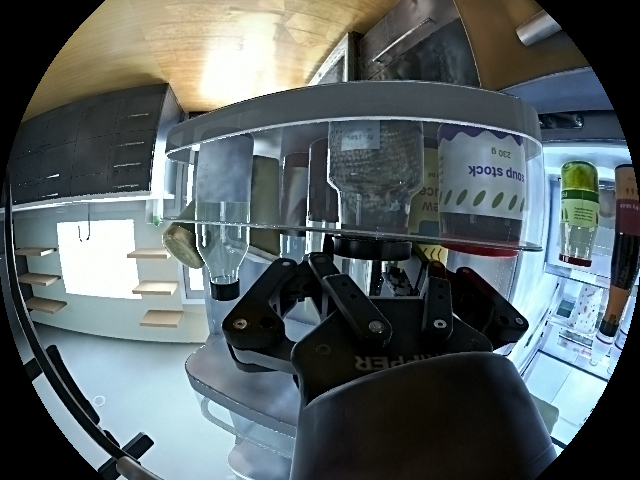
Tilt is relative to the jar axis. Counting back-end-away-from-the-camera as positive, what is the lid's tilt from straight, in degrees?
-5 degrees

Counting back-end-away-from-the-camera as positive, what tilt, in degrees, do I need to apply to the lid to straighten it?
5 degrees

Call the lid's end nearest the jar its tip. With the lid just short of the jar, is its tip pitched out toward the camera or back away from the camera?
Back away from the camera
